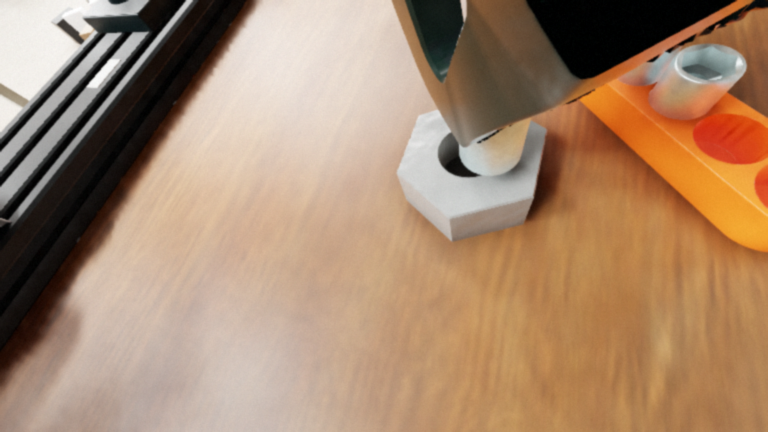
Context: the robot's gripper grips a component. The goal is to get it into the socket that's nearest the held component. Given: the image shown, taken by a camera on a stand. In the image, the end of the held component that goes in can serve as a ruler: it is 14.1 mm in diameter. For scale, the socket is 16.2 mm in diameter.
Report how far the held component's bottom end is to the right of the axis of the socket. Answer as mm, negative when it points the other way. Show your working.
Bottom at (489, 151), socket at (469, 150)
Gap along the axis ≈ 4.7 mm
Pushed straight in, it lands at (488, 163)
Its miss has a component of 19.5 px to the right
Scale that way ≈ 4.14 px/mm
Offset = 19.5 / 4.14 = 4.7 mm
Answer: 4.7
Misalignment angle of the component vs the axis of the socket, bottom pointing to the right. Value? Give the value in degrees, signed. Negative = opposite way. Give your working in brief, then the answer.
Bottom at (489, 151)
10 mm back along its center line: (493, 122)
If it were straight, that would be at (492, 122)
The difference has a component of 1.0 px to the right
At about 5.14 px/mm, that's 1.0 / 5.14 = 0.2 mm
Its rear end leans asin(0.2 / 10) = 1° that way, so its bottom points to the left
Answer: -1
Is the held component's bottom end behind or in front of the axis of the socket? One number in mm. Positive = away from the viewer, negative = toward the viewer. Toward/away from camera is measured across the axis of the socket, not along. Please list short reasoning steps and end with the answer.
Bottom at (489, 151), socket at (469, 150)
Gap along the axis ≈ 4.7 mm
Pushed straight in, it lands at (488, 163)
Its miss has a component of 12.4 px toward the viewer
Scale that way ≈ 3.29 px/mm
Offset = 12.4 / 3.29 = 3.8 mm
Answer: -3.8
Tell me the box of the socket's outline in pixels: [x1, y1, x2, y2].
[437, 126, 503, 177]
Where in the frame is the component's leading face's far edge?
(490, 127)
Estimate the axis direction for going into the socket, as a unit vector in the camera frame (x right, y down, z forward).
[0.24, 0.42, 0.87]
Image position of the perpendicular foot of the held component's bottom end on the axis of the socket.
(469, 139)
